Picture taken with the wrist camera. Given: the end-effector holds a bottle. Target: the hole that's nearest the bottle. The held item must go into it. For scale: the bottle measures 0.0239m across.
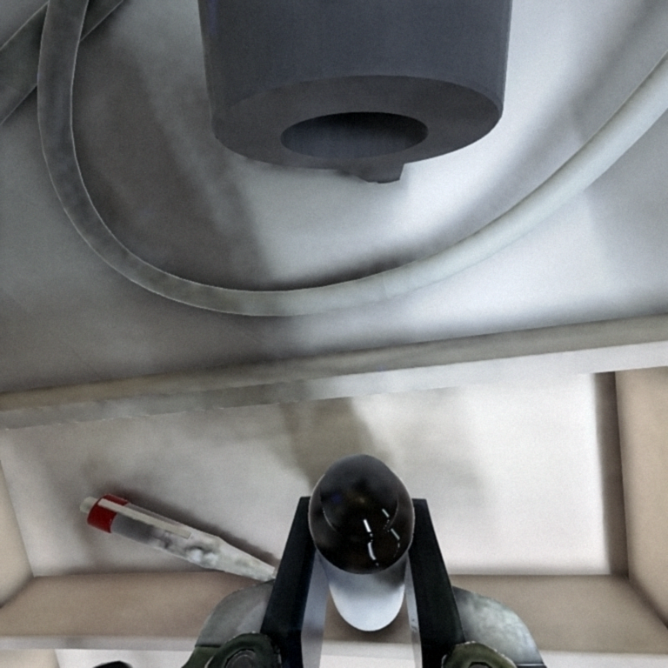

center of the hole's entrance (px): (353, 140)
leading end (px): (358, 489)
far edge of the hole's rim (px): (353, 158)
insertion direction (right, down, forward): [-0.03, -0.97, -0.25]
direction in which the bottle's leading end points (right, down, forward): [-0.09, -0.76, -0.64]
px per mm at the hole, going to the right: 5.6
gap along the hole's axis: 66.8 mm
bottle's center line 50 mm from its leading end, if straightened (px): (360, 665)
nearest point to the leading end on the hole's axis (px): (357, 466)
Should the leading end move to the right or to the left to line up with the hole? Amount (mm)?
left, 0.3 mm
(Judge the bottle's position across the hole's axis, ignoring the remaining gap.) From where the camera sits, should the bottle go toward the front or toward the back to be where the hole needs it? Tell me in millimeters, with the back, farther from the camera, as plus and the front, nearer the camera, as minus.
+7.4 mm
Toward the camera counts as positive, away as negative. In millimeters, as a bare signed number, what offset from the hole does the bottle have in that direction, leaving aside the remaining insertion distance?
7.4
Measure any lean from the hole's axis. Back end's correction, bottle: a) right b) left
b
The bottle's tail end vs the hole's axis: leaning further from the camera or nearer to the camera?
further
